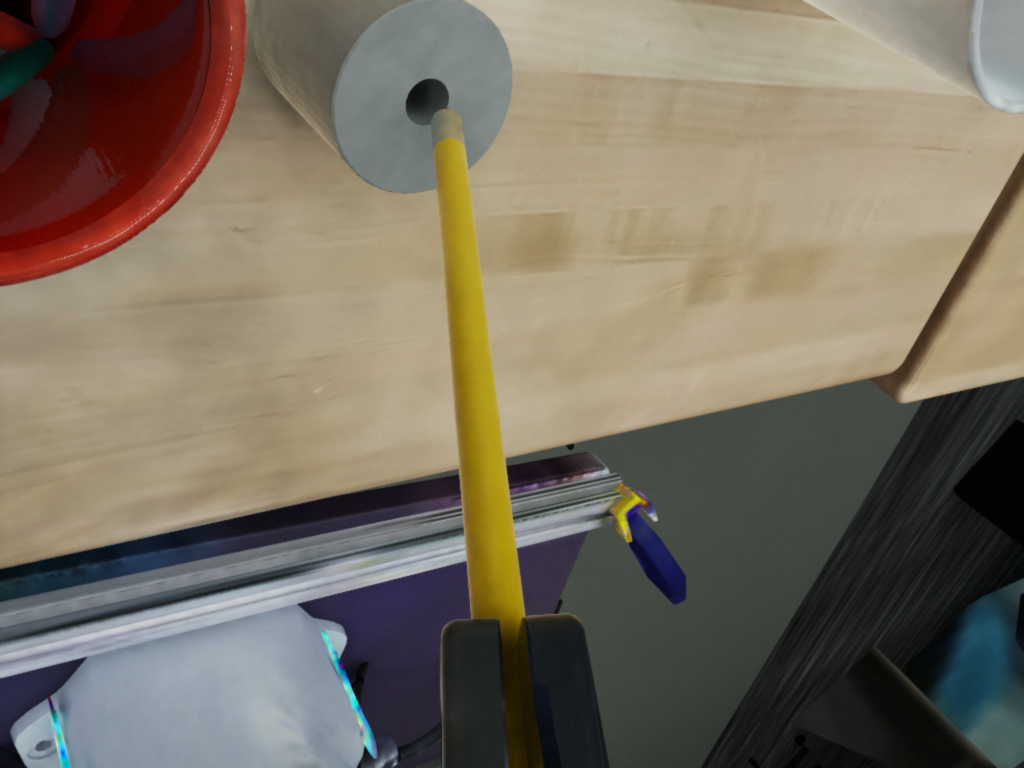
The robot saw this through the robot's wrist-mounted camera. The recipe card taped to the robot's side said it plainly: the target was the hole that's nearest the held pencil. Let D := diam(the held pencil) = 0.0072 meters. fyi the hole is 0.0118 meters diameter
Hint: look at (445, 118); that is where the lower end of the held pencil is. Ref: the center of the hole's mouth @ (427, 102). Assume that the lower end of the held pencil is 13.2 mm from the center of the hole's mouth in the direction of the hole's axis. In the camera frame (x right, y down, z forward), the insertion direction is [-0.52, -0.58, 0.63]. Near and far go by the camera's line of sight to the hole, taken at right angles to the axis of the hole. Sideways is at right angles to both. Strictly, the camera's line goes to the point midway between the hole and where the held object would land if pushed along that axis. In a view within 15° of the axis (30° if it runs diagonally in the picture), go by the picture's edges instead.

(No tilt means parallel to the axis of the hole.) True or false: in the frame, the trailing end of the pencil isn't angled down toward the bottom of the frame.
False
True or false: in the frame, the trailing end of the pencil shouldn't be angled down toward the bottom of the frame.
True
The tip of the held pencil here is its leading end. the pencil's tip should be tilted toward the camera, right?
yes
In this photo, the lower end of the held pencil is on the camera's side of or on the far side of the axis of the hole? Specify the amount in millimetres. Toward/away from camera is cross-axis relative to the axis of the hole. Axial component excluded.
2.7 mm to the camera's side
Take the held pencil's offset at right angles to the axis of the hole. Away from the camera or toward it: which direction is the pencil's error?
Toward the camera.
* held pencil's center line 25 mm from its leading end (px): (452, 177)
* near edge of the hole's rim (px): (411, 88)
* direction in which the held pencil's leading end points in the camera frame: [-0.10, -0.70, 0.70]
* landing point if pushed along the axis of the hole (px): (420, 96)
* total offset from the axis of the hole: 2.7 mm
